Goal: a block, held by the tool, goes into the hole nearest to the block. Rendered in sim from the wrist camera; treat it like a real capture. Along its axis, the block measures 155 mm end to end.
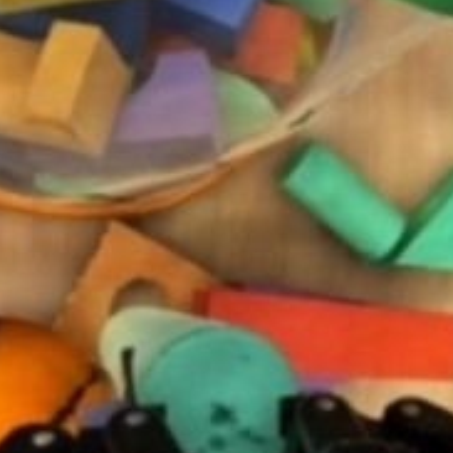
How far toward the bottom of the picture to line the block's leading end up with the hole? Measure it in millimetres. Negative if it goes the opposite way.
-13
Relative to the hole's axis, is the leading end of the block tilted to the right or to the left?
right
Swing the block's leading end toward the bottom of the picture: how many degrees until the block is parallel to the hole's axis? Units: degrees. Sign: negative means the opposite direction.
-1
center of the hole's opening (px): (144, 313)
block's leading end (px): (139, 345)
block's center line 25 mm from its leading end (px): (146, 351)
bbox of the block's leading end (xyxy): [99, 306, 178, 385]
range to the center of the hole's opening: 33.6 cm
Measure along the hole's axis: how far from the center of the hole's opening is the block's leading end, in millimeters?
Unclear from nearly end-on: roughly 39 to 73 mm. A side view would help.
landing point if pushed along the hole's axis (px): (125, 336)
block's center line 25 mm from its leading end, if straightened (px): (148, 351)
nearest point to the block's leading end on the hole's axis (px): (161, 318)
